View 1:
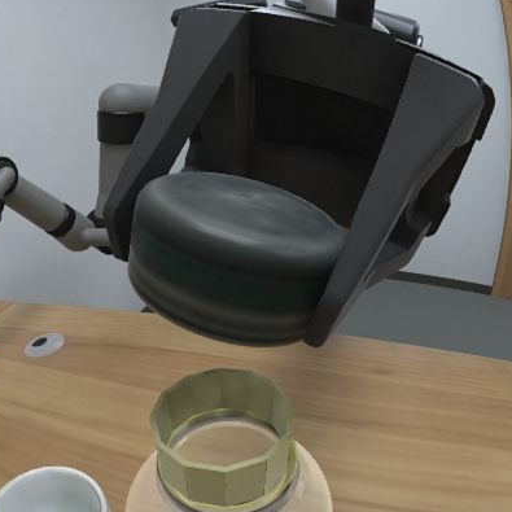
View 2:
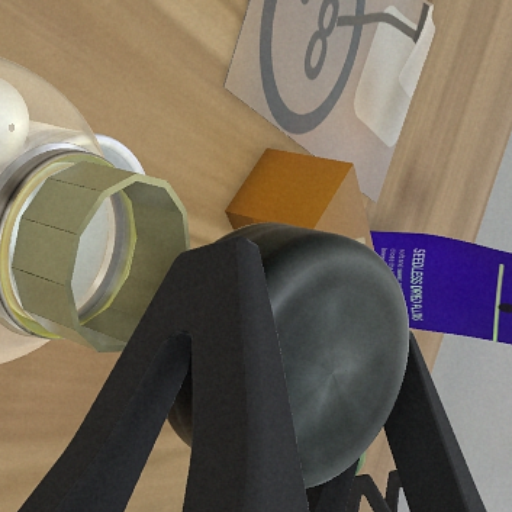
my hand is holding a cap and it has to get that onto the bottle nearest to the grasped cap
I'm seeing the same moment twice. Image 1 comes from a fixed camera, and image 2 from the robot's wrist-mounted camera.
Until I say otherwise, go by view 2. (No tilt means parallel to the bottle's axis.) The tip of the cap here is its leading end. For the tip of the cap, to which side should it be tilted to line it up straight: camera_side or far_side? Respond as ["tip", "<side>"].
["tip", "camera_side"]
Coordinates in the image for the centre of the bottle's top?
(133, 266)
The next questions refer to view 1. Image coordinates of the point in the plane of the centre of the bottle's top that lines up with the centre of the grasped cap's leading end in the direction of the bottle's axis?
(235, 396)
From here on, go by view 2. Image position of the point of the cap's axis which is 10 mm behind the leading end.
(296, 359)
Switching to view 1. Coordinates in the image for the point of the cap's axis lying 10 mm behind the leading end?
(240, 238)
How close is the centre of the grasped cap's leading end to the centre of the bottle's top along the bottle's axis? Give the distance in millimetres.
32 mm
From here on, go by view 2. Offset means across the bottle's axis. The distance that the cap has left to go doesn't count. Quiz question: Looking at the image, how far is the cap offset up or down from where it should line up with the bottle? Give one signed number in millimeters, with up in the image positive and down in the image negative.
-7 mm
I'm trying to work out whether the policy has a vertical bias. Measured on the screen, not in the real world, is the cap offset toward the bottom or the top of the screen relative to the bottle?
Bottom
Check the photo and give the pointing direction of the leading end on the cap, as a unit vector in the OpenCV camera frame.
[-0.60, -0.24, 0.76]
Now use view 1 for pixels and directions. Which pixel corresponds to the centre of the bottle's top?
(222, 412)
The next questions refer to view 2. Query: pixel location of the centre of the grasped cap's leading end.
(256, 344)
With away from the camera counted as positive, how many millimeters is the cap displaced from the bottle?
-1 mm
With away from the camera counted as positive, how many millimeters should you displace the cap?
1 mm
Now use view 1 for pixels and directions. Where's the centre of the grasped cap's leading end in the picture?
(228, 281)
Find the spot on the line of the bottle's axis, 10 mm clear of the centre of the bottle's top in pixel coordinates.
(220, 381)
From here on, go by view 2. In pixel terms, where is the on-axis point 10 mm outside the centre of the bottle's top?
(173, 278)
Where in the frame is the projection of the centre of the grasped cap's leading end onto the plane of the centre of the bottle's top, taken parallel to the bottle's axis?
(120, 297)
